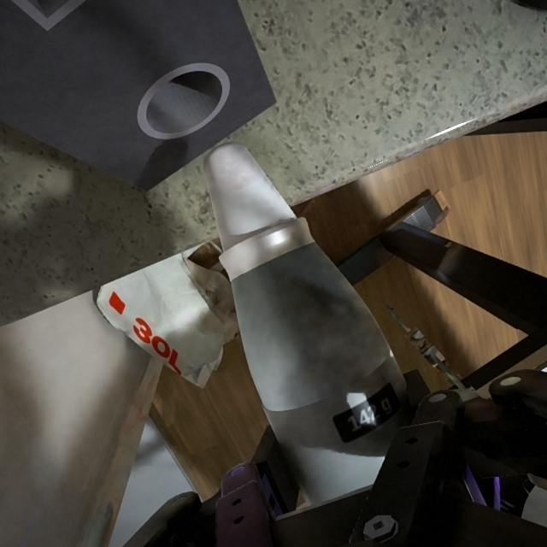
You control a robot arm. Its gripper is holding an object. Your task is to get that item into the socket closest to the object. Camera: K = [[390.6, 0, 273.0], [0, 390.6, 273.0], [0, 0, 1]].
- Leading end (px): (221, 150)
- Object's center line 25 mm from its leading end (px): (248, 208)
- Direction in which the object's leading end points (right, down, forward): [-0.42, -0.91, 0.02]
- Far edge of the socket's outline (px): (197, 124)
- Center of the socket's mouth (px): (185, 104)
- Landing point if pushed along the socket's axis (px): (191, 100)
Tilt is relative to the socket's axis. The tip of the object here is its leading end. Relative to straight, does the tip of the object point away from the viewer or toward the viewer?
toward
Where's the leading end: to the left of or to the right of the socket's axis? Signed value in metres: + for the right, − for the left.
0.0029
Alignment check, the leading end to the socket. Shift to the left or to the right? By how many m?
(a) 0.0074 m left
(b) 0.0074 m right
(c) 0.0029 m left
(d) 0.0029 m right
c
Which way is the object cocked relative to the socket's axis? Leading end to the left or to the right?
Right
